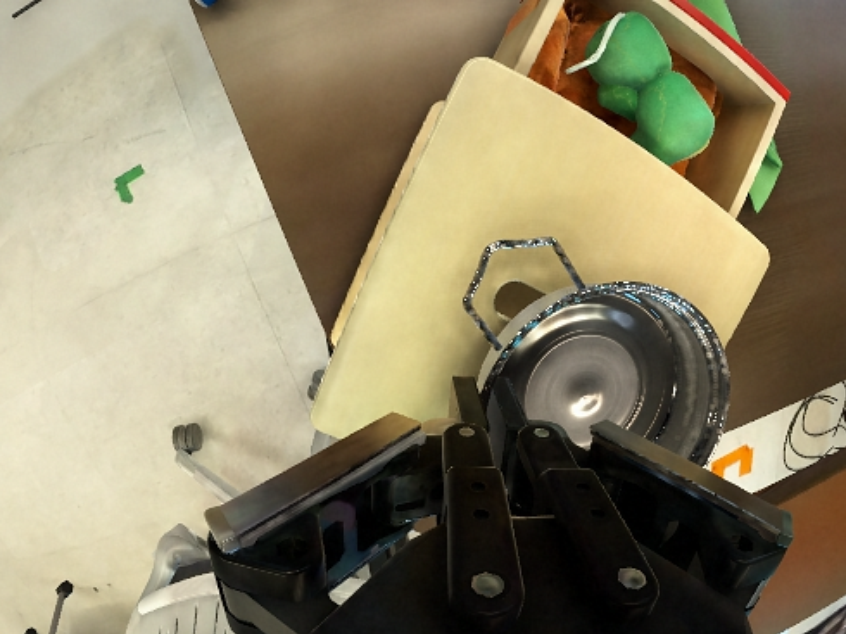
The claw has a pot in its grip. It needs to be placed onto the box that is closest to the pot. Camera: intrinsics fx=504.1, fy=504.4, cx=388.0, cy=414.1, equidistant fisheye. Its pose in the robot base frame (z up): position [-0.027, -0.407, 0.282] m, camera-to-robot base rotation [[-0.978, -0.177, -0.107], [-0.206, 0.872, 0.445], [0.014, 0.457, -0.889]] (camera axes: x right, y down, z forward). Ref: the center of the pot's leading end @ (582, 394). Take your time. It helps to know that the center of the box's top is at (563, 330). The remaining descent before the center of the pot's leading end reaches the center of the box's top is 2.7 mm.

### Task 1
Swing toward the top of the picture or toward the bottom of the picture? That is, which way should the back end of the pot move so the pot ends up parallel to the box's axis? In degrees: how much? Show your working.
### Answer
Leading end at (582, 394)
20 mm back along its center line: (602, 415)
If it were straight, that would be at (601, 417)
The difference has a component of 2.3 px toward the top of the picture
At about 2.54 px/mm, that's 2.3 / 2.54 = 0.9 mm
Its back end leans asin(0.9 / 20) = 3° that way, so its leading end points toward the bottom of the picture
So: 3° down
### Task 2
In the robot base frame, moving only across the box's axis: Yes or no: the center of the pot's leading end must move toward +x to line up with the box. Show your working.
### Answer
Move to the right ≈ -10.9 mm, along [-0.98, -0.21, 0.00]
Move toward the bottom of the picture ≈ -24.7 mm, along [-0.21, 0.98, 0.00]
x: -10.9 × -0.98 + -24.7 × -0.21 = 15.9 mm
So: yes
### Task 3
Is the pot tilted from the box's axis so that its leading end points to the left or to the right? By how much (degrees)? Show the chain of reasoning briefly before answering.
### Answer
Leading end at (582, 394)
20 mm back along its center line: (602, 415)
If it were straight, that would be at (601, 417)
The difference has a component of 0.4 px to the right
At about 2.47 px/mm, that's 0.4 / 2.47 = 0.2 mm
Its back end leans asin(0.2 / 20) = 1° that way, so its leading end points to the left
So: 1° left
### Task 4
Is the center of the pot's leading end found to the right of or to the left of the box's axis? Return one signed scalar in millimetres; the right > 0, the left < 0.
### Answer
+10.9
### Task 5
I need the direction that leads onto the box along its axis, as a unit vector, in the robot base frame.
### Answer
[0.00, 0.00, -1.00]
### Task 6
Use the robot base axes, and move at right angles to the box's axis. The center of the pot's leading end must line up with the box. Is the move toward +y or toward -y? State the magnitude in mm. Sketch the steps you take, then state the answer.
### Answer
Move to the right ≈ -10.9 mm, along [-0.98, -0.21, 0.00]
Move toward the bottom of the picture ≈ -24.7 mm, along [-0.21, 0.98, 0.00]
y: -10.9 × -0.21 + -24.7 × 0.98 = -21.9 mm
So: 21.9 mm -y
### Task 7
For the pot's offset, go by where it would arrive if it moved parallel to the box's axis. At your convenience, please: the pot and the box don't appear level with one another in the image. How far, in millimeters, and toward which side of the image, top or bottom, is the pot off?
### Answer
Toward the bottom, 24.7 mm
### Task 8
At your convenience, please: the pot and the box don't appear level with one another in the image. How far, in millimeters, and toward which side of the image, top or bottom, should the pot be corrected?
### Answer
Toward the top, 24.7 mm
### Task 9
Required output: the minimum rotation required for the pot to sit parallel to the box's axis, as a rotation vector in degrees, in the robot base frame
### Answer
[-3, 0, 0]
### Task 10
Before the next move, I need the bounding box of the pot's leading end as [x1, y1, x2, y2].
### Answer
[477, 286, 674, 487]
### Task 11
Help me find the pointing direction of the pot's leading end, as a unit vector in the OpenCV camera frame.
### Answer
[-0.02, -0.42, 0.91]
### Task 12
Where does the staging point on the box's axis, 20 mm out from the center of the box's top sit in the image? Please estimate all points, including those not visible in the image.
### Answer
(582, 349)
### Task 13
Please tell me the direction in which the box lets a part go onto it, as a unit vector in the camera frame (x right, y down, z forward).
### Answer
[-0.01, -0.46, 0.89]
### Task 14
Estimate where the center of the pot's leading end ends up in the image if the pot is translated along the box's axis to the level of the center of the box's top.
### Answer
(580, 391)
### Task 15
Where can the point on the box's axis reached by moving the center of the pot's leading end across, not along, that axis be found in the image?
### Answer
(565, 332)
